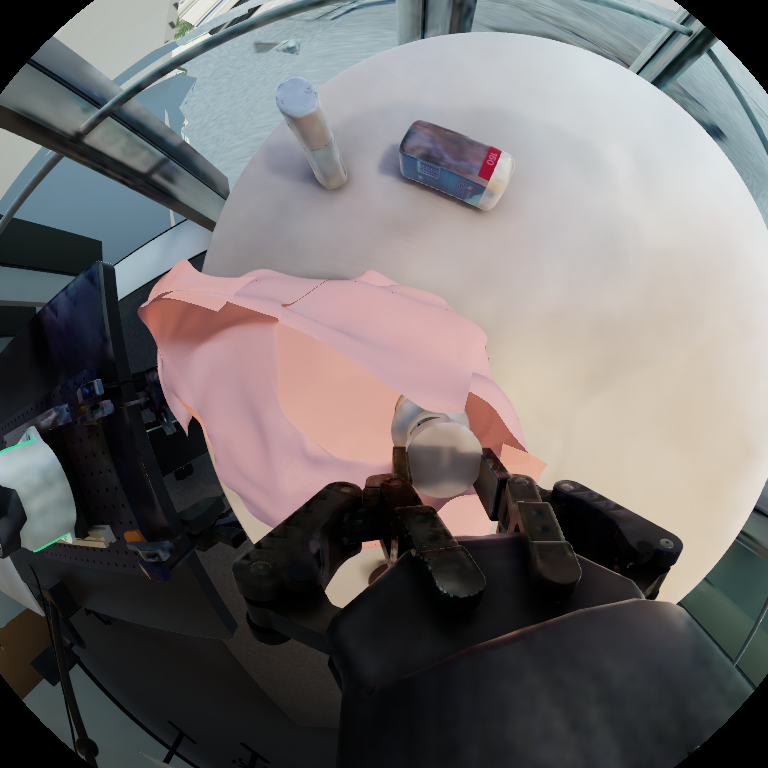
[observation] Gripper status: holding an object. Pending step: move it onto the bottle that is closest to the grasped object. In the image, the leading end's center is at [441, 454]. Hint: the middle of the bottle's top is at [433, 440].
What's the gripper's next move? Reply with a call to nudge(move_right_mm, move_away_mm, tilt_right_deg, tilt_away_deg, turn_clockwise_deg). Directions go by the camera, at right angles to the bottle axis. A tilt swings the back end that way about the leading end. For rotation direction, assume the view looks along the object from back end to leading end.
nudge(-1.8, 1.7, -1, 0, 0)

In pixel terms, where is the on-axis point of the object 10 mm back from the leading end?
[443, 460]

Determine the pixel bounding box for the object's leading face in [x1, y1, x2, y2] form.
[404, 418, 477, 488]

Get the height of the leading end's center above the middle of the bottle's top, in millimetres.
34 mm

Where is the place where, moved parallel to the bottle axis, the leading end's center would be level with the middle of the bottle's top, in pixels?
[435, 437]
